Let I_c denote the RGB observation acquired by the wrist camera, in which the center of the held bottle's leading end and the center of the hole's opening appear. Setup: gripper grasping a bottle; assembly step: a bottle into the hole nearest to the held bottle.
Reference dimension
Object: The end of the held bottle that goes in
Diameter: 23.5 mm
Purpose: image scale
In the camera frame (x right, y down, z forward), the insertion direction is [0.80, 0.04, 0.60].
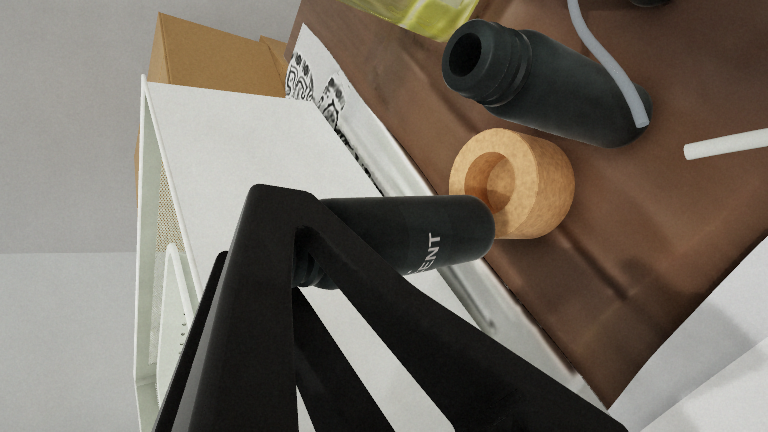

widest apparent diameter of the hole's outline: 64 px
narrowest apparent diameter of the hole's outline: 50 px
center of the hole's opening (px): [488, 183]
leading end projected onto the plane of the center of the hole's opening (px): [499, 228]
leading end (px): [468, 227]

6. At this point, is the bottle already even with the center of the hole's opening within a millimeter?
no

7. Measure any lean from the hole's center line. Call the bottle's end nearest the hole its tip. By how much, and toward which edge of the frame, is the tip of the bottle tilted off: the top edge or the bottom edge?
5° toward the top edge

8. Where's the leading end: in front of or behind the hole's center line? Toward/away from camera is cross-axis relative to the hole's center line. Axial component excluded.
in front

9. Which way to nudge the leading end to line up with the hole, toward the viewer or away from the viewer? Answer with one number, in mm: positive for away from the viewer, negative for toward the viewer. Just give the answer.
+7.7
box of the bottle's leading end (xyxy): [443, 194, 497, 260]
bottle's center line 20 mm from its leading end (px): [432, 231]

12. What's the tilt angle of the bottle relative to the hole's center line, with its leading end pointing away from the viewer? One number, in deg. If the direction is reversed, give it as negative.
+6
